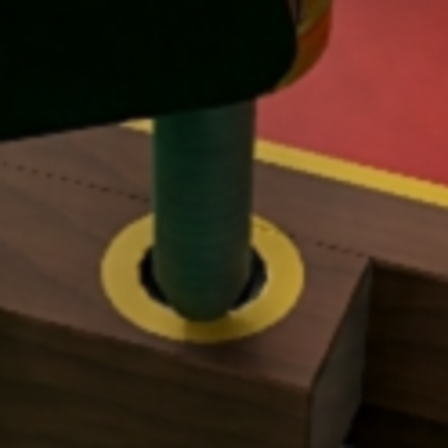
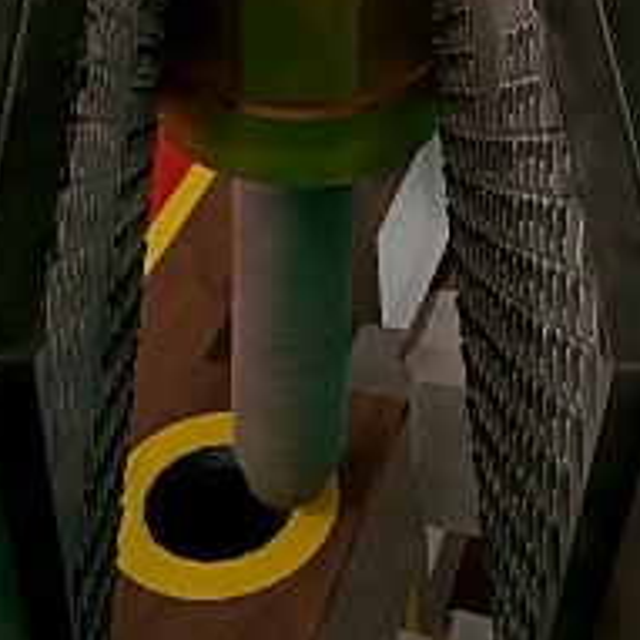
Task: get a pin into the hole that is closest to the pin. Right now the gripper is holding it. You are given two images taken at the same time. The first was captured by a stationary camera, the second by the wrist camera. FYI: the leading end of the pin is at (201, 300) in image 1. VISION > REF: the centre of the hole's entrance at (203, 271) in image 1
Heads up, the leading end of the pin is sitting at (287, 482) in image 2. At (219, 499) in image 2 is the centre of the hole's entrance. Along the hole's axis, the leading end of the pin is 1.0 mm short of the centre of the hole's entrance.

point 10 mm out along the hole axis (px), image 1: (205, 154)
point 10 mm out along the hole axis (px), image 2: (202, 354)
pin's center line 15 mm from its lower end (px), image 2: (293, 256)
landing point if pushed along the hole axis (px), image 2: (288, 496)
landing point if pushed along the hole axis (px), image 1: (201, 311)
